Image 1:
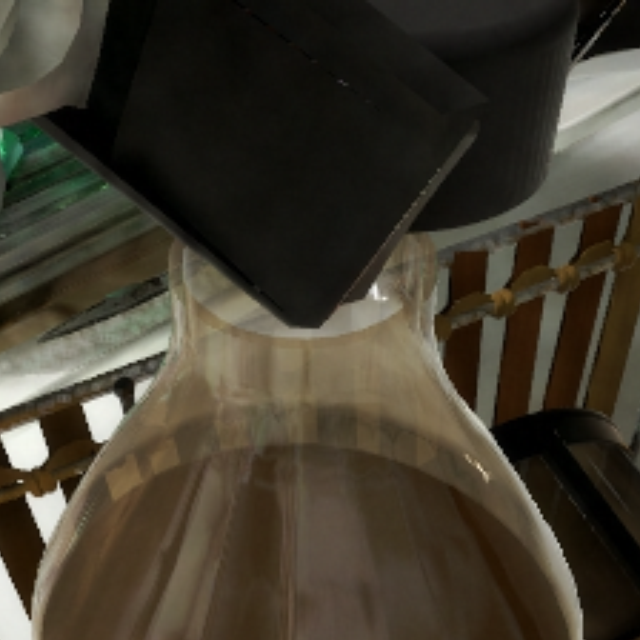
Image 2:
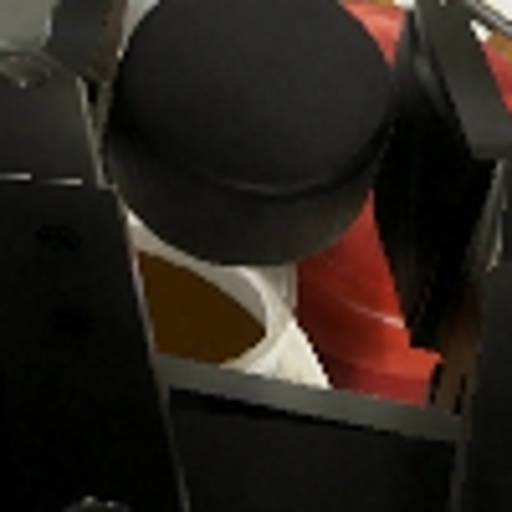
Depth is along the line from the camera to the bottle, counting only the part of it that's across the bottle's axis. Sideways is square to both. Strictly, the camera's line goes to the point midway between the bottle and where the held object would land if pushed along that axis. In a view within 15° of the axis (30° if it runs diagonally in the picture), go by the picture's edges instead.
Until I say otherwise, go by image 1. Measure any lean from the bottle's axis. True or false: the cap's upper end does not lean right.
false
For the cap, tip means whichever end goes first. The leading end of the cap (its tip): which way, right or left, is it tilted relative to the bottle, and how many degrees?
Left, 3°
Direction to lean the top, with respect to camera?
Toward the camera.
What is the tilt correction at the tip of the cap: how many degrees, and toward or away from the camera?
5° away from the camera
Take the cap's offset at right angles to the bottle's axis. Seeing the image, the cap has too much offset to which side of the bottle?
The right
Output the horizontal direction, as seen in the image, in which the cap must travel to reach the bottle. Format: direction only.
left
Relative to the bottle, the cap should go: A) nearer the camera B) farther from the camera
B
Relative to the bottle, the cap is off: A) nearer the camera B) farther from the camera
A
